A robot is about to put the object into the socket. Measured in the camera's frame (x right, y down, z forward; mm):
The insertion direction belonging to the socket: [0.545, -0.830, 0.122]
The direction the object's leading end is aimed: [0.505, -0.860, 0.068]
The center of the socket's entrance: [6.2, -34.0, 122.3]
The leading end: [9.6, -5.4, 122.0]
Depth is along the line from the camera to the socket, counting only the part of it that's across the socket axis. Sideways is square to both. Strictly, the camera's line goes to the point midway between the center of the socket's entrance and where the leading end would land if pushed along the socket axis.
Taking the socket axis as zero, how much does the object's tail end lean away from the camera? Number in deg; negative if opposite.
3
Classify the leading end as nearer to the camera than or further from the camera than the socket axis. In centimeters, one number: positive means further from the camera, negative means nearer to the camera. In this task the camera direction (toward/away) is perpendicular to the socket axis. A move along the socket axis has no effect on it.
0.17
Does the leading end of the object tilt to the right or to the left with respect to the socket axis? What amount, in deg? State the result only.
left, 3 deg
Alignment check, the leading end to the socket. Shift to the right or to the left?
left
